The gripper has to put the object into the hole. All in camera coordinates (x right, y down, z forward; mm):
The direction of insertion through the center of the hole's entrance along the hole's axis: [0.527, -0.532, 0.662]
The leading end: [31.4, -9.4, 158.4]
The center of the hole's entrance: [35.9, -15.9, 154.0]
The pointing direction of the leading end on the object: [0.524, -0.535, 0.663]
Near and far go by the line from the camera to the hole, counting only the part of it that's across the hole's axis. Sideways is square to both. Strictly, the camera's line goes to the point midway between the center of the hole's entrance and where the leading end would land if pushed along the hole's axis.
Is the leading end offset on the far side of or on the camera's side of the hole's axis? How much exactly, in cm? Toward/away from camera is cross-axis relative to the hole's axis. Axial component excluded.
0.8 cm to the far side
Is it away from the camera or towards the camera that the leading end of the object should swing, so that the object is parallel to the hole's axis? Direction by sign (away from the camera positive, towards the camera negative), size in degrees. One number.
0
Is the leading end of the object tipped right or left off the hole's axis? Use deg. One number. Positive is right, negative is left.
0
